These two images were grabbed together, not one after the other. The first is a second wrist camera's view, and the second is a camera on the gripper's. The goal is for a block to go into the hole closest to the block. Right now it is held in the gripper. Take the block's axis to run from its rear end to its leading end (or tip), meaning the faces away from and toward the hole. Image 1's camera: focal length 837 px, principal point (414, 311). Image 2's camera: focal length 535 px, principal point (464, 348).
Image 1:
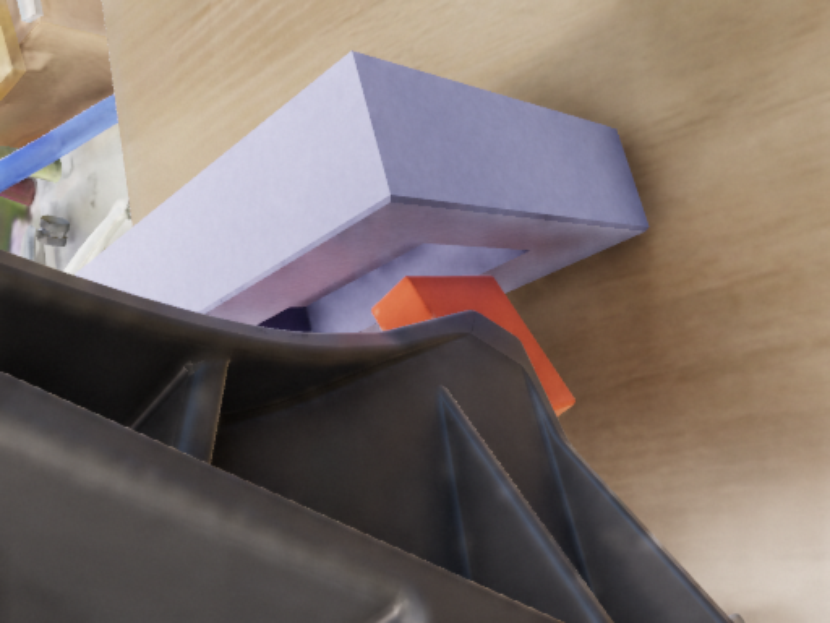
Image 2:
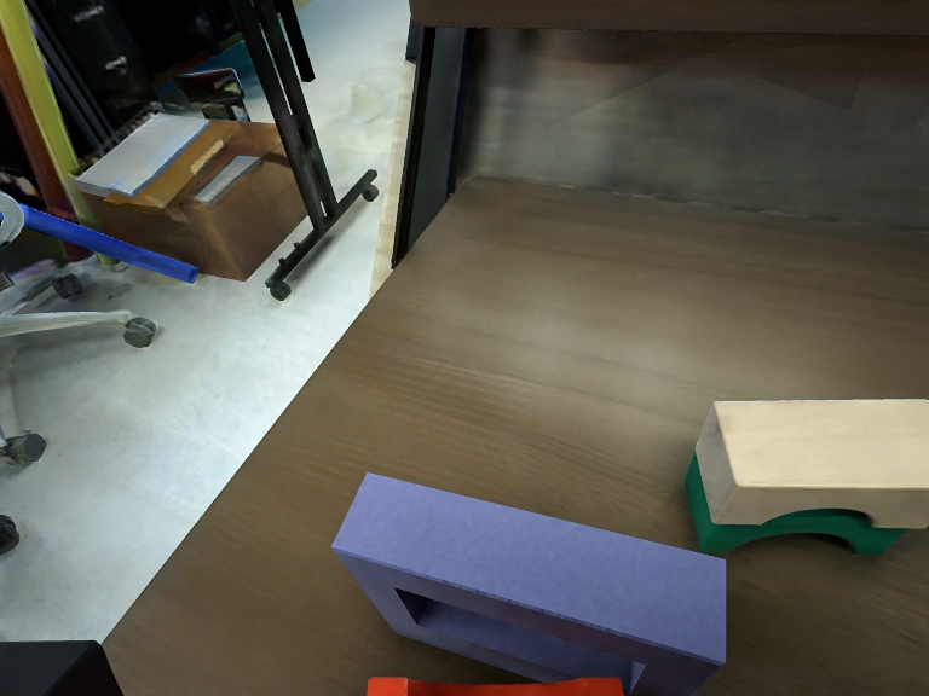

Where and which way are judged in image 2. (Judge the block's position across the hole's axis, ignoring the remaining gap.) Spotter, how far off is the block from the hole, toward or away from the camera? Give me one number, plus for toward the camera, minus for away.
+2.1 mm
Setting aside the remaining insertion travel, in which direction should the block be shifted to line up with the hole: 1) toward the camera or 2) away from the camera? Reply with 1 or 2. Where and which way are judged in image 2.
2
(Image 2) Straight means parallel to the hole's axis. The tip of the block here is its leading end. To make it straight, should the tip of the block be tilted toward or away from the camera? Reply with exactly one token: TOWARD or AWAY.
AWAY
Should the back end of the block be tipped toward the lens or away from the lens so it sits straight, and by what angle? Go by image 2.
Toward the lens, 4°
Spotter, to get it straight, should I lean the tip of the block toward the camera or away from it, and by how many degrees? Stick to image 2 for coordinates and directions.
Away from the camera, 4°
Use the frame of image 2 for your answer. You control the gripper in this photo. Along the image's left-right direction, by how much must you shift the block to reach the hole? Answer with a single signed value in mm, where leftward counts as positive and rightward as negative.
-2.9 mm
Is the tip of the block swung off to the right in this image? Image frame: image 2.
No.
